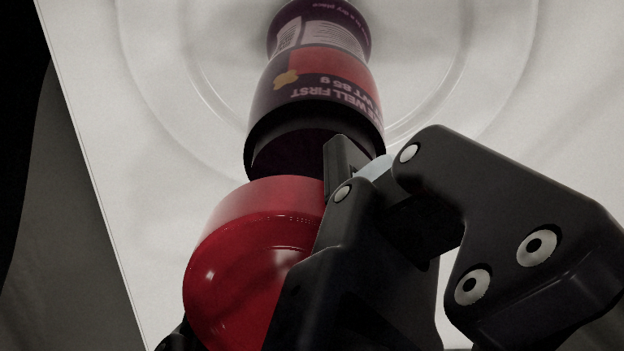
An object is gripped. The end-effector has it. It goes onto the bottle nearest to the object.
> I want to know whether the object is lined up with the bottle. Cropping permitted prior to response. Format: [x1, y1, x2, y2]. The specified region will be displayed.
[140, 30, 460, 350]
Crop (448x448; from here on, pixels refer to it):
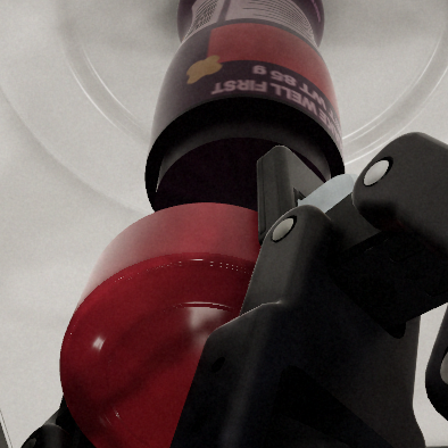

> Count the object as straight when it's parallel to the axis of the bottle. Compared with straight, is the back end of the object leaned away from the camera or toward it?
Toward the camera

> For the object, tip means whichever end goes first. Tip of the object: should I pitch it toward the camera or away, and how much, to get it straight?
Toward, 13.1°

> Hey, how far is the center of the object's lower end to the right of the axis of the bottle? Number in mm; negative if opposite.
-5.8

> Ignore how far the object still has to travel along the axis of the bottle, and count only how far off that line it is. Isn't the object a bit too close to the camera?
Yes

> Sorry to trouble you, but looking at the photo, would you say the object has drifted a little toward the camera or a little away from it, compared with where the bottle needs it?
toward

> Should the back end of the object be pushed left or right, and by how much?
Right, 1.7°
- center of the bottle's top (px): (243,212)
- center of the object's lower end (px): (211,317)
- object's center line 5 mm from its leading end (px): (209,331)
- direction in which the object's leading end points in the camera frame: [0.04, -0.41, 0.91]

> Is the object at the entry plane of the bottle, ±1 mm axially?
no
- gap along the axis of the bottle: 38.4 mm
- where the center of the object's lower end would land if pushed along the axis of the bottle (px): (219,199)
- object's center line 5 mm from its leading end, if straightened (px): (209,336)
